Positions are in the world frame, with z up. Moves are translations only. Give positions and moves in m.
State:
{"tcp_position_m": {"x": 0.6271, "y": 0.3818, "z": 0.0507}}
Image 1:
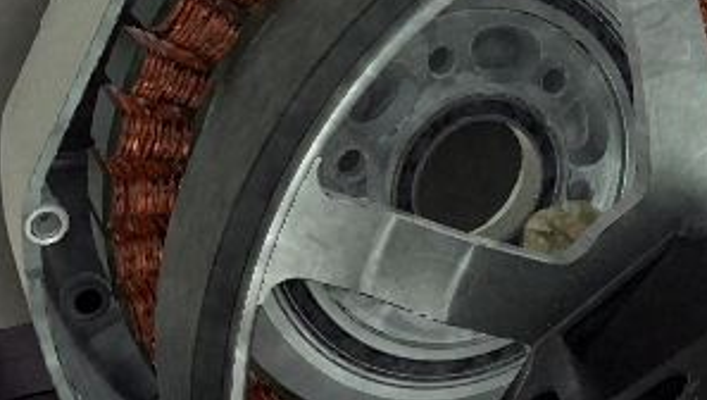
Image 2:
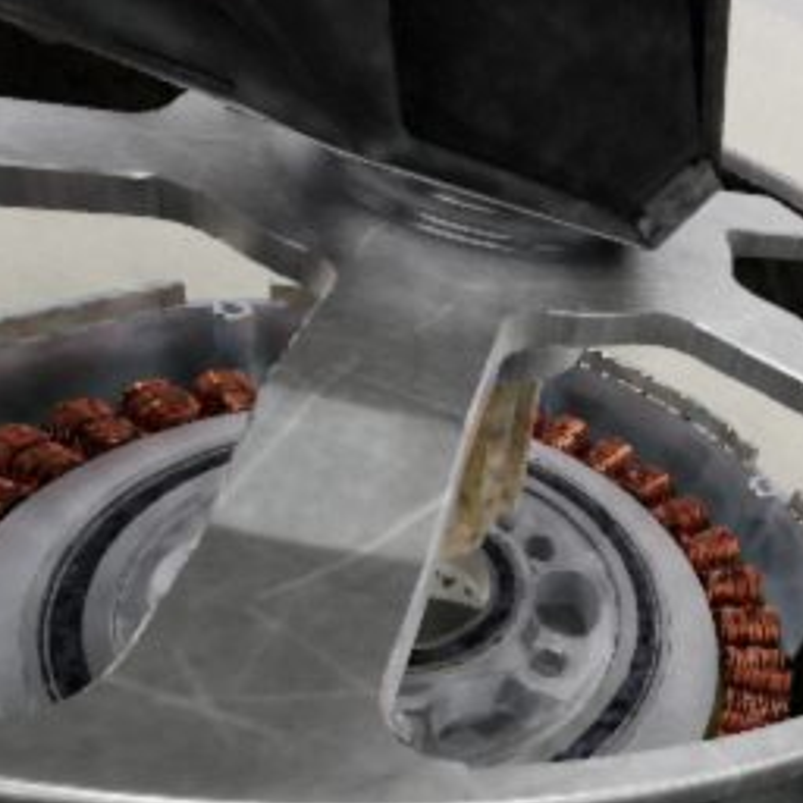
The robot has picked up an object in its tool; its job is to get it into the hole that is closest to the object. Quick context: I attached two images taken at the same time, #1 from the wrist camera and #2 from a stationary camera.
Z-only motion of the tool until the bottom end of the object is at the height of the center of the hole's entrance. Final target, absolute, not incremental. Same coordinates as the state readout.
{"x": 0.6271, "y": 0.3818, "z": 0.0412}

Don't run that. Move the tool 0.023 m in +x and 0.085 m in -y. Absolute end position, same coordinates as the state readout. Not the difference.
{"x": 0.6501, "y": 0.2968, "z": 0.0507}
